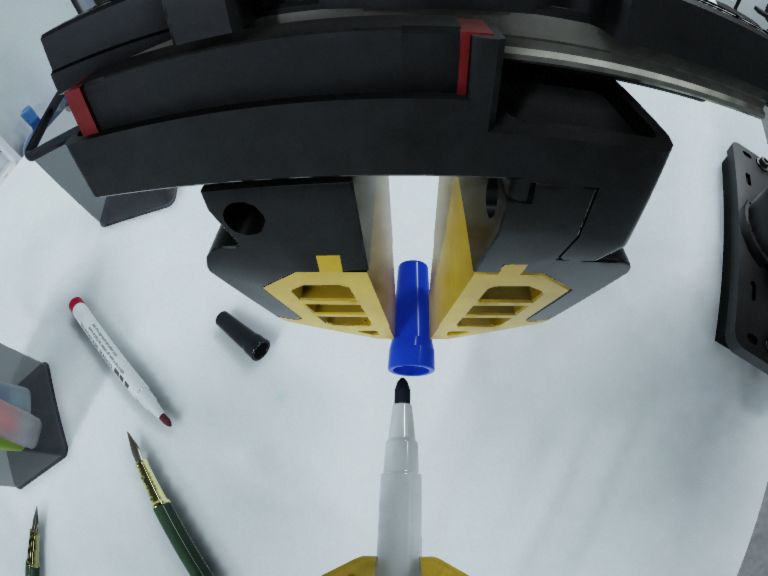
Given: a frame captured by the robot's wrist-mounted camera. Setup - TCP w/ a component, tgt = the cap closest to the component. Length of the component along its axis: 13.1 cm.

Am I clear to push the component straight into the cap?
Not yet. Tilt the component's rear end 9° away from the camera, pivoting on its leading end. Shift the component 0.25 cm right and 0.23 cm towards the camera. Then slide it straight in.
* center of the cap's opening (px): [411, 371]
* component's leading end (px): [402, 378]
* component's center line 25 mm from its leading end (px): [401, 460]
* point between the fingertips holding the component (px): [398, 564]
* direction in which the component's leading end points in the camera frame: [0.03, -0.82, 0.57]
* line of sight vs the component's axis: 68°
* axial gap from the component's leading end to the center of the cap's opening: 0.17 cm
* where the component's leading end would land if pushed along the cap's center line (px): [402, 372]
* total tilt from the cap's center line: 9°
